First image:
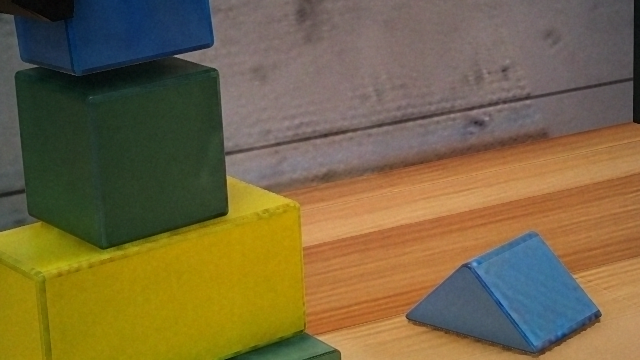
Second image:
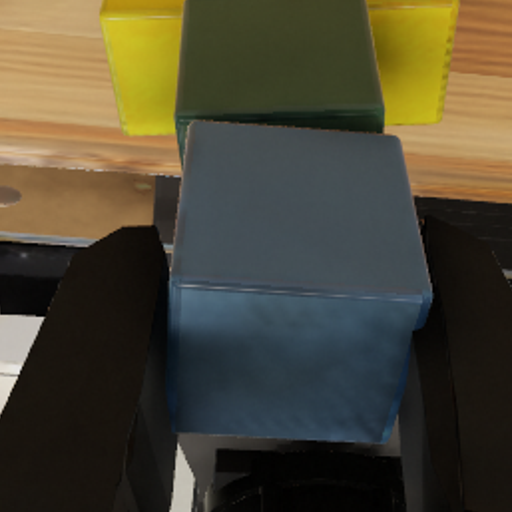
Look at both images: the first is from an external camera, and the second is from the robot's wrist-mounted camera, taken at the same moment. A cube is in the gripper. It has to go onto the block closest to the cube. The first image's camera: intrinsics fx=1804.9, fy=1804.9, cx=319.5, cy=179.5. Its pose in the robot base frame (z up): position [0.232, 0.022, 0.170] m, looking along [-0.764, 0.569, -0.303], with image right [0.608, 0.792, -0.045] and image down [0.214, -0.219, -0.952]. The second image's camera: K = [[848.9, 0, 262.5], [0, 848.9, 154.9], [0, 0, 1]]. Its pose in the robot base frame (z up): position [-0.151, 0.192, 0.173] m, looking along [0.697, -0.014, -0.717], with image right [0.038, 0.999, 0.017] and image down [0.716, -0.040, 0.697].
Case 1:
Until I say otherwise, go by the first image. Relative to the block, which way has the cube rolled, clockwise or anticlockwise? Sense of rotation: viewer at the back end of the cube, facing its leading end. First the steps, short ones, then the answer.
Across its leading end, its midline runs from (46, 70) to (184, 41)
Matched to the block, that would run from (50, 71) to (180, 40)
So it's rolled about 7° clockwise
Answer: Clockwise

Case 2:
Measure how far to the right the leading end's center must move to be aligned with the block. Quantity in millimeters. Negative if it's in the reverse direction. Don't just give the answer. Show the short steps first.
Leading end at (116, 55), block at (115, 69)
Gap along the axis ≈ 2.6 mm
Pushed straight on, it lands at (117, 69)
Its miss has a component of 2.3 px to the right
Scale that way ≈ 5.25 px/mm
Offset = 2.3 / 5.25 = 0.4 mm
Answer: -0.4

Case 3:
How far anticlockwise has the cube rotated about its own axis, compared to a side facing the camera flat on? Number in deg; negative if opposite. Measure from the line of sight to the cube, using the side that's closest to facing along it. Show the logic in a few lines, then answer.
Across its leading end, its midline runs from (46, 70) to (184, 41)
Square to the camera, that would run from (40, 66) to (192, 44)
So it's rolled about 22° anticlockwise
Answer: 22

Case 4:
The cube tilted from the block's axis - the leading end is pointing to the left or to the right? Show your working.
Leading end at (116, 55)
10 mm back along its center line: (108, 4)
If it were straight, that would be at (112, 4)
The difference has a component of 3.6 px to the left
At about 5.31 px/mm, that's 3.6 / 5.31 = 0.7 mm
Its back end leans asin(0.7 / 10) = 4° that way, so its leading end points to the right
Answer: Right

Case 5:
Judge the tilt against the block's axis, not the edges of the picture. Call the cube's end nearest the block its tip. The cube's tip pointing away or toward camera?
toward

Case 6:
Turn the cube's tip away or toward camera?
away

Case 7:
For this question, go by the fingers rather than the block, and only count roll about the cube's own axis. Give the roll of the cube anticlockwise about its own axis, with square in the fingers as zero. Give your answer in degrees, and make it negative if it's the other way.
-8
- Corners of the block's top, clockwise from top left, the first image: (10, 70), (139, 43), (222, 67), (88, 97)
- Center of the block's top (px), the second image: (282, 188)
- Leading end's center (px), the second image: (284, 203)
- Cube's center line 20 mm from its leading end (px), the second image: (287, 308)
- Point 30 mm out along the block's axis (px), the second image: (290, 366)
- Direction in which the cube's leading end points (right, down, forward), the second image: [0.01, -0.62, 0.78]
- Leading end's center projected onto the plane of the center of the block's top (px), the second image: (284, 190)
